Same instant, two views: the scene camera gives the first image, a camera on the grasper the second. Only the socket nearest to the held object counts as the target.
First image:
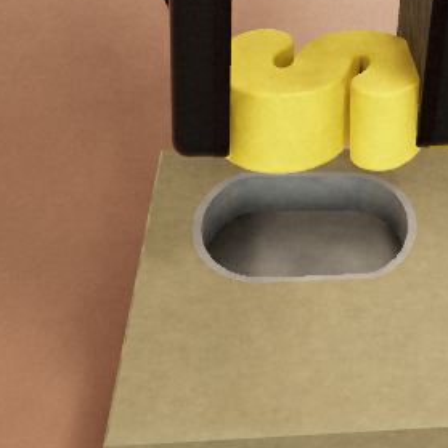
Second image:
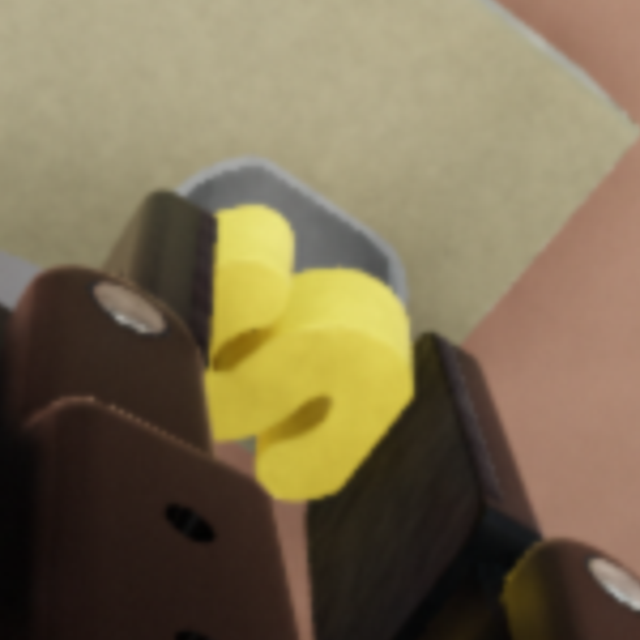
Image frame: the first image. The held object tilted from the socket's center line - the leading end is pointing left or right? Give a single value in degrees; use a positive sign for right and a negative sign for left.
0.6

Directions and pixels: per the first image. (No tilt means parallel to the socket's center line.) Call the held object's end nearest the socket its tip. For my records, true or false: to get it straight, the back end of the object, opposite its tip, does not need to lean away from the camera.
True

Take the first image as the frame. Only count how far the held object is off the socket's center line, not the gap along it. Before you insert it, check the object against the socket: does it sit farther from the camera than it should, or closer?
Closer

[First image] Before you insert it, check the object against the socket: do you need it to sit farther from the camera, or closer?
Farther

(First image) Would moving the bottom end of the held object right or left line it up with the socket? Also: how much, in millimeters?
left, 1.7 mm

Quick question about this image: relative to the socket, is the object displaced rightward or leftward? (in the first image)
It's displaced rightward.
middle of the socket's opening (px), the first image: (306, 223)
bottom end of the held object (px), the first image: (321, 135)
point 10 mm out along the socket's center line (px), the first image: (307, 164)
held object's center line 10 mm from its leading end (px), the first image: (321, 65)
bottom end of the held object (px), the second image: (275, 325)
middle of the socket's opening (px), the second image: (271, 289)
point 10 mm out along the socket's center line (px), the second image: (275, 326)
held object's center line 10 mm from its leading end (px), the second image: (271, 382)
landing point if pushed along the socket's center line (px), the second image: (268, 265)
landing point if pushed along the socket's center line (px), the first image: (320, 232)

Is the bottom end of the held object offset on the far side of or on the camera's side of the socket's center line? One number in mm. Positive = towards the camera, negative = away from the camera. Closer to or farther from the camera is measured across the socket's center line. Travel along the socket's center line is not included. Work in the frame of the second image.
2.7

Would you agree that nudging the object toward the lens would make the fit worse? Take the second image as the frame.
Yes

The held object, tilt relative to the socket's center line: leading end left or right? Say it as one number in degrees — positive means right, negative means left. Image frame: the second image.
5.3

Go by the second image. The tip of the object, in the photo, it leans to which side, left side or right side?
right
